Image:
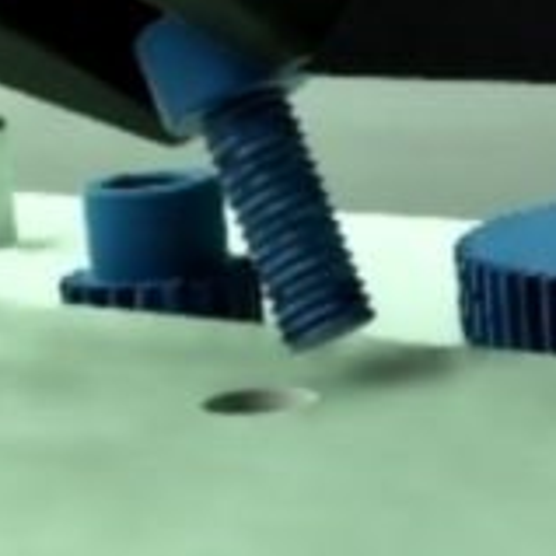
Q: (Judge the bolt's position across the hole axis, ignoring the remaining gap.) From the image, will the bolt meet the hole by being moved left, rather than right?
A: Yes
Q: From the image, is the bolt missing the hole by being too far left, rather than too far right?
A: No
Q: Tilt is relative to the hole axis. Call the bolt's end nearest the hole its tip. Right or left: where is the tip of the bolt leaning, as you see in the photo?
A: right
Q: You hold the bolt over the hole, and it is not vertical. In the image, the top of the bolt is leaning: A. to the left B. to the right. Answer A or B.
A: A
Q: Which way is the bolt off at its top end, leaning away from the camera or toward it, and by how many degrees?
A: Away from the camera, 18.6°
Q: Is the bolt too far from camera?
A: Yes
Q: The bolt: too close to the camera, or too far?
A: Too far
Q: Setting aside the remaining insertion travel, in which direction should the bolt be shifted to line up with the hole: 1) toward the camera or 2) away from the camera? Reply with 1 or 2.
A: 1
